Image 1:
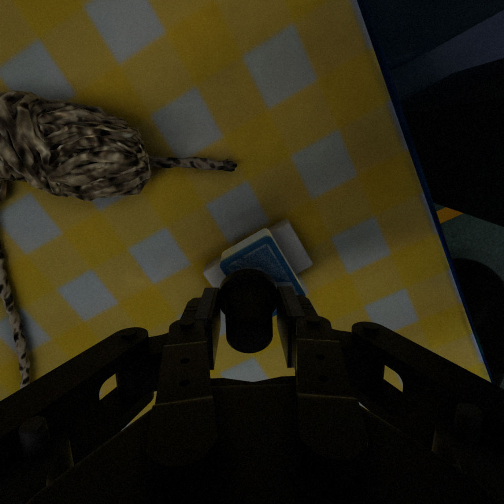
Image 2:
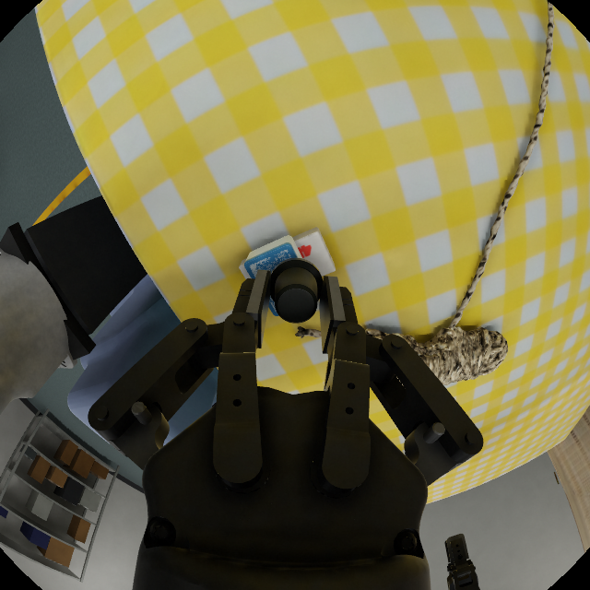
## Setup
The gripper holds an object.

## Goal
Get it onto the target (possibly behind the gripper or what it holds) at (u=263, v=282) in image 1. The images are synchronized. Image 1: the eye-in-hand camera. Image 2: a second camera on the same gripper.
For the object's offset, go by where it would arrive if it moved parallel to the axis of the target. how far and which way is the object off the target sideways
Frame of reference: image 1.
9 mm left
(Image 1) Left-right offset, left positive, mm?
9 mm
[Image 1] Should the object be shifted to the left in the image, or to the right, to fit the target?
It should be shifted to the right.
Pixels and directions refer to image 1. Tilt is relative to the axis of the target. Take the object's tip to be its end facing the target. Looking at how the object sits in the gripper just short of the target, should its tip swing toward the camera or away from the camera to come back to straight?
Its tip should swing 10° away from the camera.
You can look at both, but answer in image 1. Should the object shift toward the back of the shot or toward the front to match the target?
Toward the front
